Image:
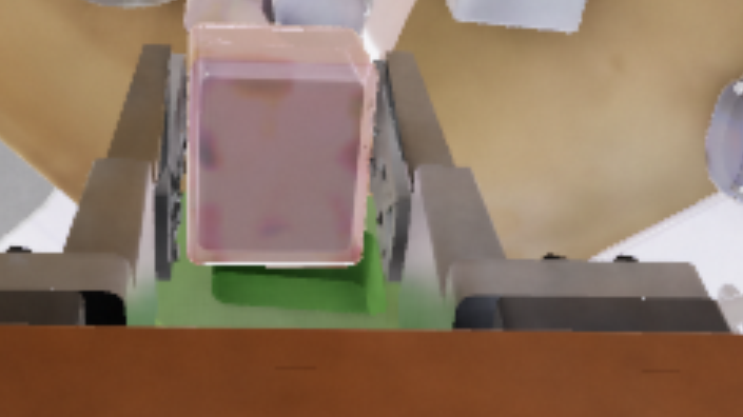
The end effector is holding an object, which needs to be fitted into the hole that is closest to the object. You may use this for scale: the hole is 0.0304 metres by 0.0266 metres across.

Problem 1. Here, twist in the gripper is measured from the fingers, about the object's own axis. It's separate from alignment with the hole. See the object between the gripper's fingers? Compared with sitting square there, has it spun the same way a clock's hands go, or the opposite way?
It has spun the opposite way to a clock's hands, by 3°.

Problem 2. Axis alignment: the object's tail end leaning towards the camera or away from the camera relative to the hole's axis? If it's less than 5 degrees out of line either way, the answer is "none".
away

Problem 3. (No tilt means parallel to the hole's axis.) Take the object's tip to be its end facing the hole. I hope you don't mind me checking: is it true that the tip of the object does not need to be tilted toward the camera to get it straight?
Yes

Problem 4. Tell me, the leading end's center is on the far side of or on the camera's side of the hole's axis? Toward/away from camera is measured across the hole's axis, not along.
camera's side

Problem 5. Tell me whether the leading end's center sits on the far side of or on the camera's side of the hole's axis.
camera's side

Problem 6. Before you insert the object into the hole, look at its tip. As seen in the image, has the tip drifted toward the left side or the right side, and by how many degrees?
The right side, 4 degrees

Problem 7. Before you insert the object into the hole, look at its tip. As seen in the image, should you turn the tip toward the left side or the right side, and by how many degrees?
The left side, 4 degrees

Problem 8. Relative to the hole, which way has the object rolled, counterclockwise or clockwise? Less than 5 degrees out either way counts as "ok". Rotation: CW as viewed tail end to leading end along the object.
ok

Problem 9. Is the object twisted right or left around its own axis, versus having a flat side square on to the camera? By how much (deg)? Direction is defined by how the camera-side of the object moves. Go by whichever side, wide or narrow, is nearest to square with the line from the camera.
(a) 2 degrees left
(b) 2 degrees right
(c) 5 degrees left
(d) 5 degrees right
d
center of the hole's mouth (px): (297, 264)
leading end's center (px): (270, 235)
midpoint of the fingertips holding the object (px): (277, 95)
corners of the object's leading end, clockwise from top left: (185, 204), (343, 207), (363, 269), (186, 268)
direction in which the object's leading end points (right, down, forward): [-0.07, 0.91, 0.42]
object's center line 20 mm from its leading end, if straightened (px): (284, 130)
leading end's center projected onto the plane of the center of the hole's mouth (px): (263, 287)
